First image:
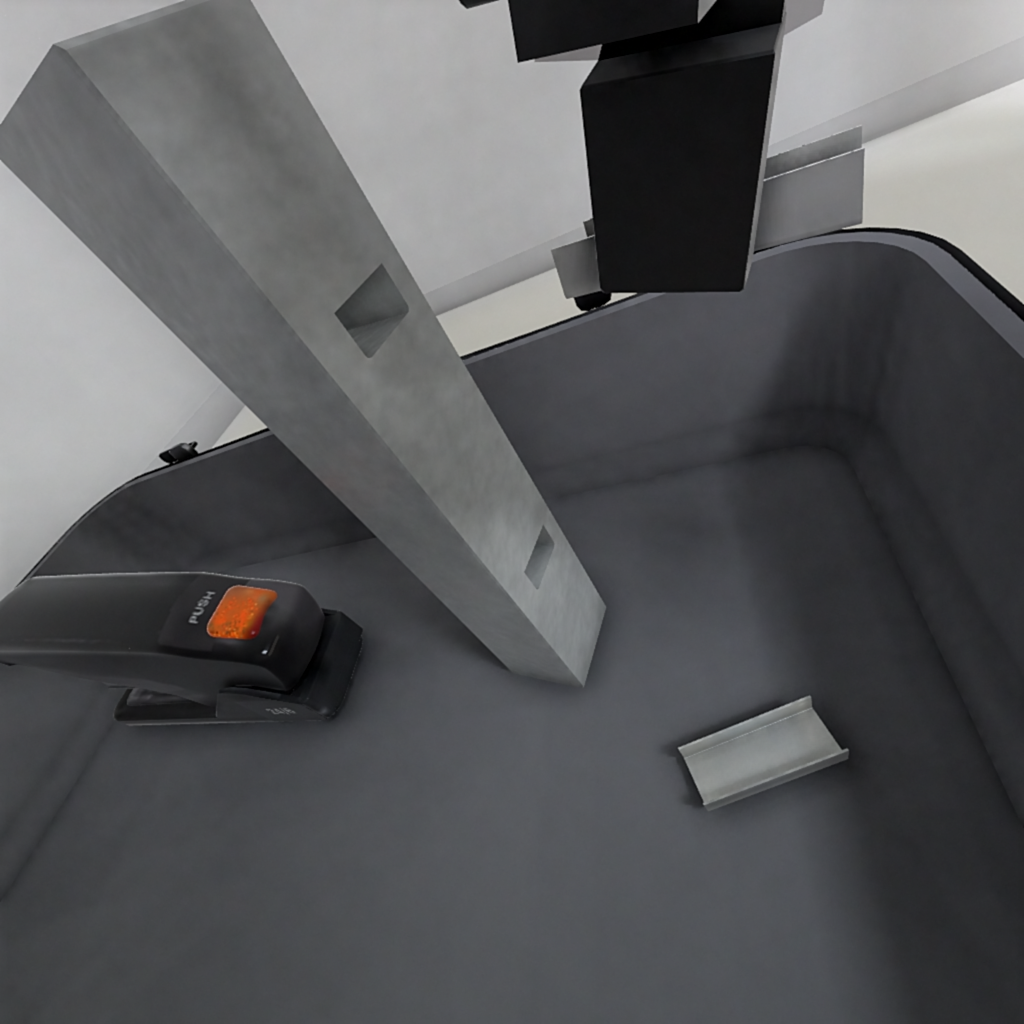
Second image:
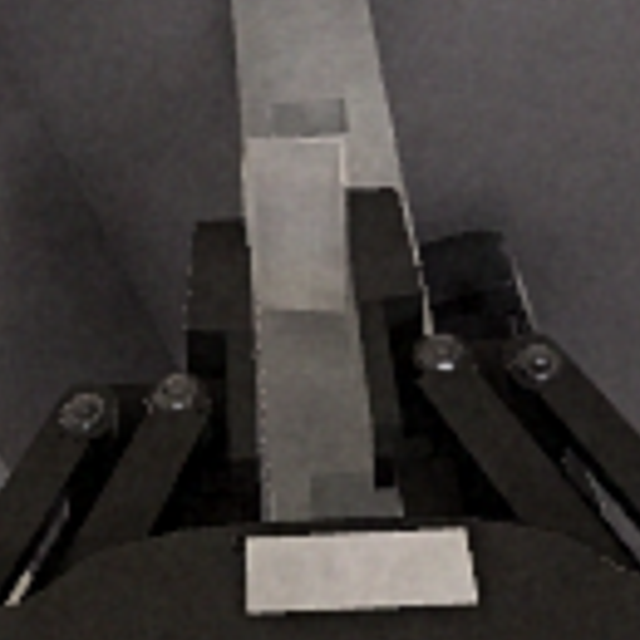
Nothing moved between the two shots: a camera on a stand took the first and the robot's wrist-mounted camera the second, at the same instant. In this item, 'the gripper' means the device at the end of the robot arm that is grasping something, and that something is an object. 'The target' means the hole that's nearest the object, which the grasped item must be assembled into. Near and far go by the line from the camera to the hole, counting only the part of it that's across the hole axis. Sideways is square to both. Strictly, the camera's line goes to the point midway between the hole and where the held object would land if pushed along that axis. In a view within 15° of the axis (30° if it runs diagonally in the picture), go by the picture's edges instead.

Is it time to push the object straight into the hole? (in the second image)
Not yet. Roll the object 10° anticlockwise, as seen from its rear end. Move the object 6.2 mm to the right and 3.3 mm toward the viewer. Then push it straight in.
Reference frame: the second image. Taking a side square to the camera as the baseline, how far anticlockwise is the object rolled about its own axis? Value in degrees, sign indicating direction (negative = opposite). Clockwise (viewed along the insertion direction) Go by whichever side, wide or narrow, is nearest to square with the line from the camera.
-7
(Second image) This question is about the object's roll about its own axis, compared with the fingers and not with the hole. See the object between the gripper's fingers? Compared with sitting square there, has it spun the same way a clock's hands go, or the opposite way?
It has spun the same way as a clock's hands, by 8°.
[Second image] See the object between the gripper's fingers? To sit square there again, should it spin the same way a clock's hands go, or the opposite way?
It should spin the opposite way to a clock's hands, by 8°.
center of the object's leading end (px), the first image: (575, 259)
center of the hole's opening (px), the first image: (375, 311)
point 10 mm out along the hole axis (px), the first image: (421, 296)
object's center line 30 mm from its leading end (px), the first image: (841, 179)
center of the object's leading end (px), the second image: (303, 328)
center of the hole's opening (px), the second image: (359, 501)
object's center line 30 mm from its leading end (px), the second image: (294, 167)
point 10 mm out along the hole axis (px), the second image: (357, 456)
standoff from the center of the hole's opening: 31.9 mm
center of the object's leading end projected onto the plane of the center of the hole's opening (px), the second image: (314, 478)
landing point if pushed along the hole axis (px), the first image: (405, 310)
